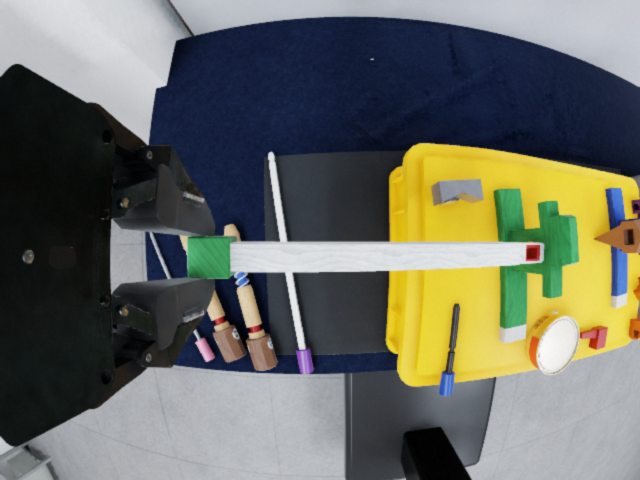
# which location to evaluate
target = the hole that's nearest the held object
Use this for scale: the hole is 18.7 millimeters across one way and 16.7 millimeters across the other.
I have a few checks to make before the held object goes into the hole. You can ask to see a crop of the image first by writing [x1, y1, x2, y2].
[410, 100, 640, 330]
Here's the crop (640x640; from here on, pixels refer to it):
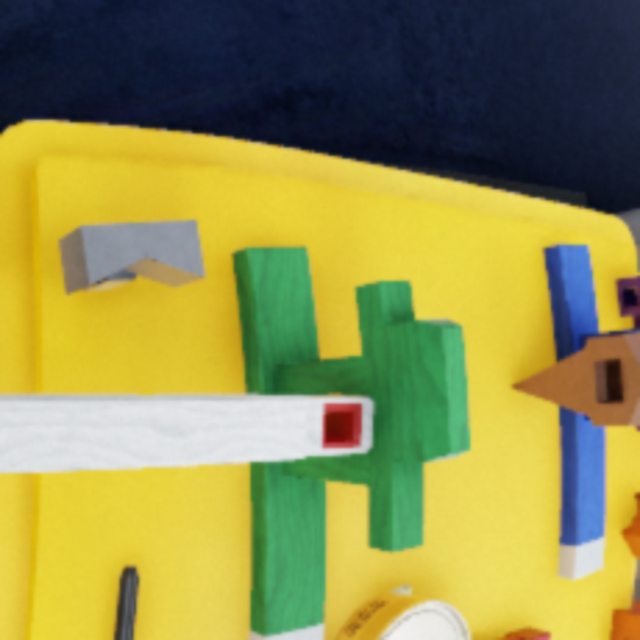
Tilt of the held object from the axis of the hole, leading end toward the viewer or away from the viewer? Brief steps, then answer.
Leading end at (359, 423)
50 mm back along its center line: (257, 426)
If it were straight, that would be at (241, 439)
The difference has a component of 14.3 px toward the viewer
At about 1.63 px/mm, that's 14.3 / 1.63 = 8.8 mm
Its rear end leans asin(8.8 / 50) = 10° that way, so its leading end points away from the viewer
Answer: Away
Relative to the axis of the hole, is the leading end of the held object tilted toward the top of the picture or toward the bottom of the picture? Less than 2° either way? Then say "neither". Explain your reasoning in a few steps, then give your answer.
Leading end at (359, 423)
50 mm back along its center line: (257, 426)
If it were straight, that would be at (241, 439)
The difference has a component of 10.9 px toward the top of the picture
At about 3.28 px/mm, that's 10.9 / 3.28 = 3.3 mm
Its rear end leans asin(3.3 / 50) = 4° that way, so its leading end points toward the bottom of the picture
Answer: Down
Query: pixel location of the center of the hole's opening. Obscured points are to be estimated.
(608, 381)
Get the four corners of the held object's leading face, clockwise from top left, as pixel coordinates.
(345, 398), (375, 399), (372, 448), (343, 445)
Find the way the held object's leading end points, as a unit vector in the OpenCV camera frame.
[0.99, 0.00, 0.12]
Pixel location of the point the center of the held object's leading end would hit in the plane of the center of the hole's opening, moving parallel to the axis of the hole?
(612, 381)
